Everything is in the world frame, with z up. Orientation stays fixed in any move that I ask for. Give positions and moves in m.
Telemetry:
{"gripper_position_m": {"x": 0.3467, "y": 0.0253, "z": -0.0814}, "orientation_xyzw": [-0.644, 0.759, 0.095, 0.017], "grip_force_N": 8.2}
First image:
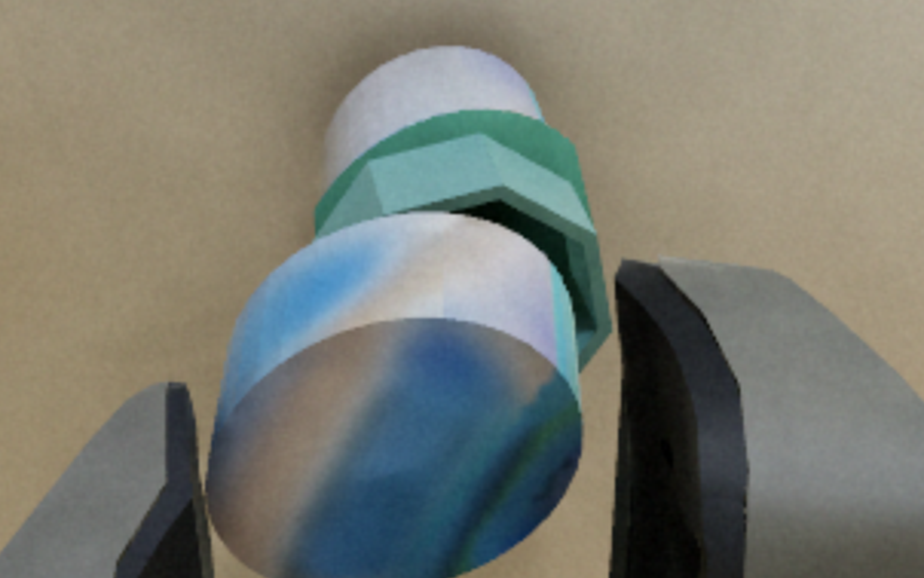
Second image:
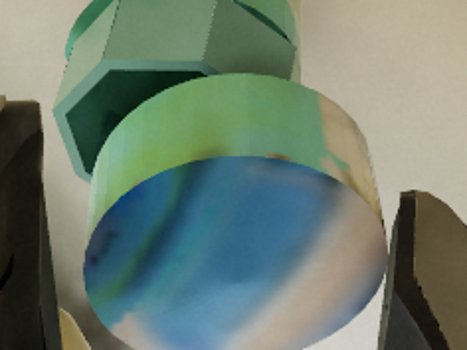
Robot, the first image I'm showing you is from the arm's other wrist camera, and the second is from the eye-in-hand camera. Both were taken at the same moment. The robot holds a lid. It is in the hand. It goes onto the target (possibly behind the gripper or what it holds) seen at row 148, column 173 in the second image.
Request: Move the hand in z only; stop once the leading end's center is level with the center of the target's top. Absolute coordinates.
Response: {"x": 0.3467, "y": 0.0253, "z": -0.0860}

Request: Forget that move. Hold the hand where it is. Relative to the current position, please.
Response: {"x": 0.0000, "y": 0.0000, "z": 0.0000}
